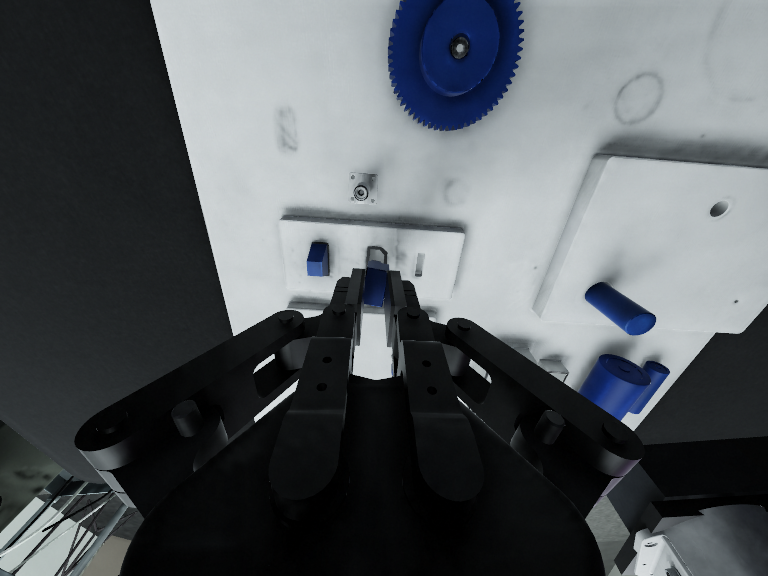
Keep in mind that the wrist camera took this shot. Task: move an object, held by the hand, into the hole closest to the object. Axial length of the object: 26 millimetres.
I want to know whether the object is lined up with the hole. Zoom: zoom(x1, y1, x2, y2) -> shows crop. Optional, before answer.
zoom(330, 220, 430, 320)
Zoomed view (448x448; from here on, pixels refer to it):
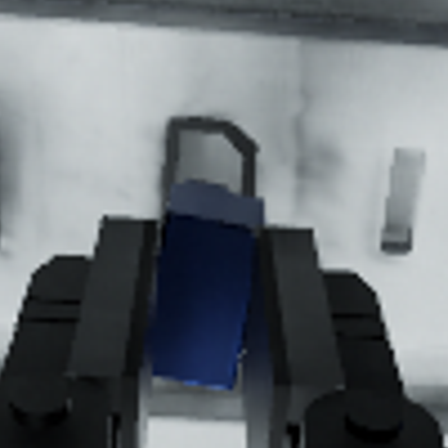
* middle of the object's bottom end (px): [205, 243]
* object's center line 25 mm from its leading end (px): [200, 303]
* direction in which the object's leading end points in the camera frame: [0.00, -0.33, 0.94]
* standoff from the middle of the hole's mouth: 12.8 mm
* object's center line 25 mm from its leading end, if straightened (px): [198, 333]
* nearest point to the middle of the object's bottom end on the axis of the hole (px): [205, 228]
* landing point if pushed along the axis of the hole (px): [208, 206]

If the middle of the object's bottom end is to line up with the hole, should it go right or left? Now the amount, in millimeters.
left, 0.2 mm

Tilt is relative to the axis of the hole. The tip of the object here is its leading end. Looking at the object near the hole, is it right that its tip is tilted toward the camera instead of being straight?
No

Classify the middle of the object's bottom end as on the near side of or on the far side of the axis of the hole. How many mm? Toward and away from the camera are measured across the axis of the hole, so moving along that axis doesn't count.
far side, 2.3 mm

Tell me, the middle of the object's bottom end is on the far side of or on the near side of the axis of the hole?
far side
